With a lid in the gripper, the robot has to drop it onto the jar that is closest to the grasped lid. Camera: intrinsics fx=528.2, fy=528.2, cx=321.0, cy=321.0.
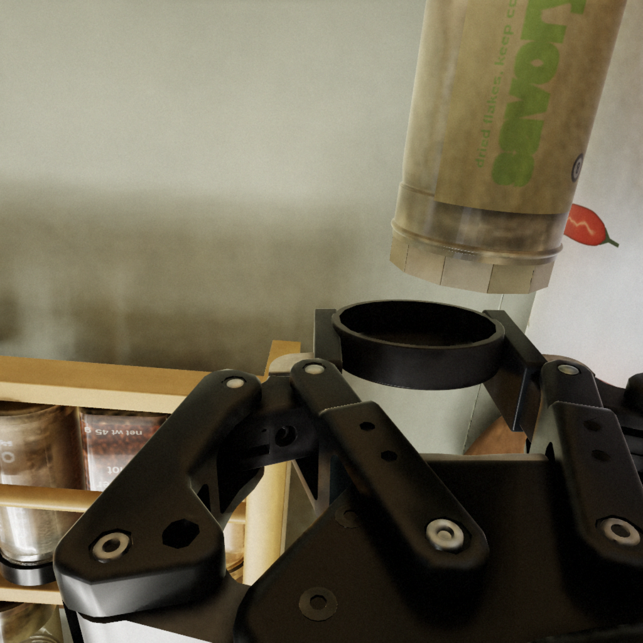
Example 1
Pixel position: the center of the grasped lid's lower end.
(416, 320)
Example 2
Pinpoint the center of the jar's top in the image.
(466, 267)
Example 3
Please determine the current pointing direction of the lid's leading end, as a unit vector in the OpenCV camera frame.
[0.02, -0.96, -0.29]
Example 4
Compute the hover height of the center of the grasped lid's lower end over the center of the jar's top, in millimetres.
17 mm
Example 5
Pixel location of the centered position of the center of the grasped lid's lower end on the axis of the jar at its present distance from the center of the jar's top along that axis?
(455, 323)
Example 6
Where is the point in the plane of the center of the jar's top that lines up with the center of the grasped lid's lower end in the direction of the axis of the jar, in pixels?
(425, 264)
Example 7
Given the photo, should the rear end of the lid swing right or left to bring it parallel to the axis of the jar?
left
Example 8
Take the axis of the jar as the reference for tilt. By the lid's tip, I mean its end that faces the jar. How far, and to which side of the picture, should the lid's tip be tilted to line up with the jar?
5° to the right
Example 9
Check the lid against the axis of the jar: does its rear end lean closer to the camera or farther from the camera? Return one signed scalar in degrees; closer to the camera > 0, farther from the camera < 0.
5
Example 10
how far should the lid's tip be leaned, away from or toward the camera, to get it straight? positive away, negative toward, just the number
-5°
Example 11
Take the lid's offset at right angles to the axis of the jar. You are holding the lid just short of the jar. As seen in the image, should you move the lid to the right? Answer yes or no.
Yes
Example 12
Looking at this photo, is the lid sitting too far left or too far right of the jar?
It's sitting too far left.
